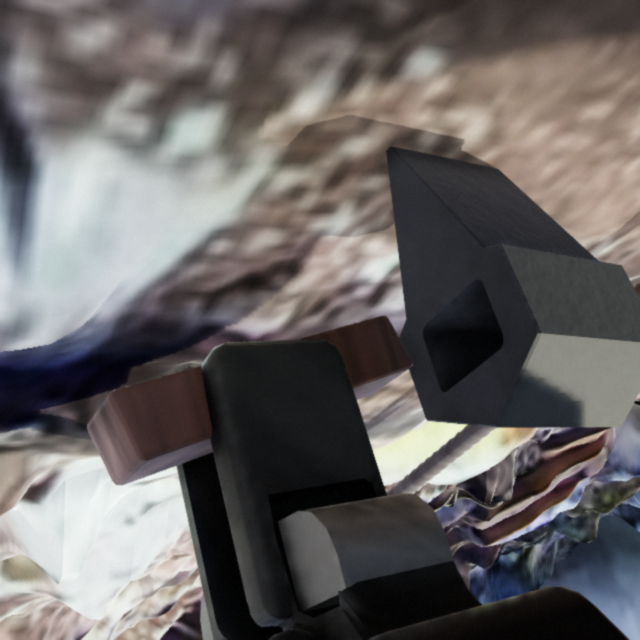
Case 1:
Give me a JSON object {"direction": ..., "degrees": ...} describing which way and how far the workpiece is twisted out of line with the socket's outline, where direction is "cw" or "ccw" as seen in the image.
{"direction": "cw", "degrees": 7}

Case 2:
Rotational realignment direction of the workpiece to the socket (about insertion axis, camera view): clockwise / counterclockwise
counterclockwise

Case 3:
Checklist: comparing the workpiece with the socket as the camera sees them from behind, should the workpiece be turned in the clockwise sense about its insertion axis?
No

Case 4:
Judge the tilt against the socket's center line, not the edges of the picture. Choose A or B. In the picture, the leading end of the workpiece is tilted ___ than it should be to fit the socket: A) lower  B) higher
B

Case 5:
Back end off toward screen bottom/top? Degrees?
Toward screen bottom, 16°

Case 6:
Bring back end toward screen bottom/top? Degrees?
Toward screen top, 16°

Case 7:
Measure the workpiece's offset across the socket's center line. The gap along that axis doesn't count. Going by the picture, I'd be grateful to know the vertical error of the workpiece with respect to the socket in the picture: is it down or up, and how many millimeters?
Down, 4.4 mm

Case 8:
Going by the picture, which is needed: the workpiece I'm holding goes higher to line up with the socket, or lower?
higher

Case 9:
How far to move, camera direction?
2.1 mm toward the camera.

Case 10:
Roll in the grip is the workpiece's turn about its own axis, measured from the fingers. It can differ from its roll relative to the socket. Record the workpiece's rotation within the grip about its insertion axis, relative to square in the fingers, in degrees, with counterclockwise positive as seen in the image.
-5°

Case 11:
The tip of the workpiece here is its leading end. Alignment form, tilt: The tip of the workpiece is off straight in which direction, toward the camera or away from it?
The tip is off straight by 7° away from the camera.
